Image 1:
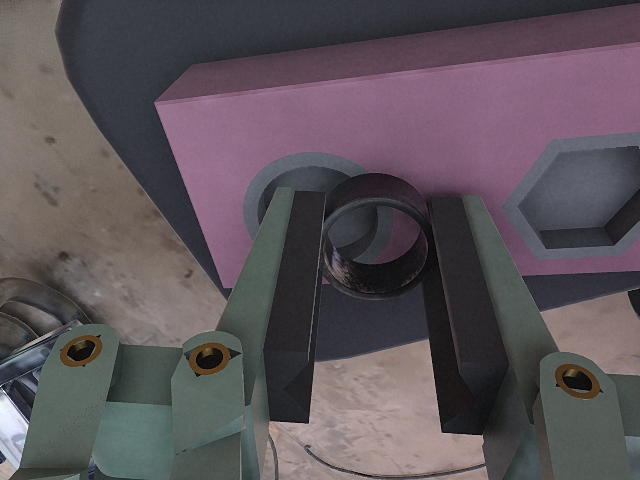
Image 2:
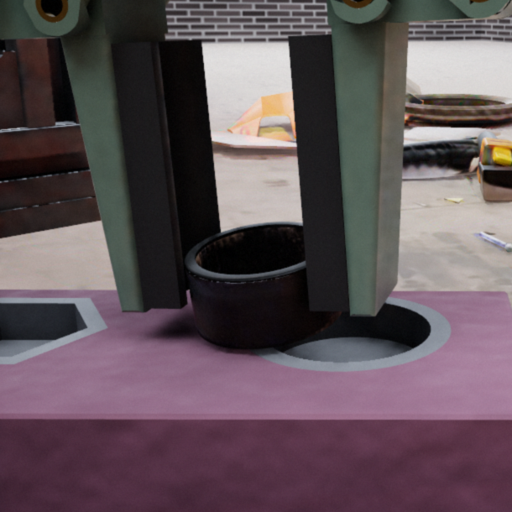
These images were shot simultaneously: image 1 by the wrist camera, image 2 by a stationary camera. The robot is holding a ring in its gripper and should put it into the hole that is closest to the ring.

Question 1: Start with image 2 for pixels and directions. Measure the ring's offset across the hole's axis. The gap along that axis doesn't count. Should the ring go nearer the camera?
Yes
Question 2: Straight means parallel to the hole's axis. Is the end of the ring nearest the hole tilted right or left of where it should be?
right
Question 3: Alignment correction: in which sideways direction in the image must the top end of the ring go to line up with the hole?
Right
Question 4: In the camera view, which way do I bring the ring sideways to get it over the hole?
To the right
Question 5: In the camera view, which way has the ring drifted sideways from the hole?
To the left
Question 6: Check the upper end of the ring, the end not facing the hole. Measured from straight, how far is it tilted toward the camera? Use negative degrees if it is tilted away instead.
6°
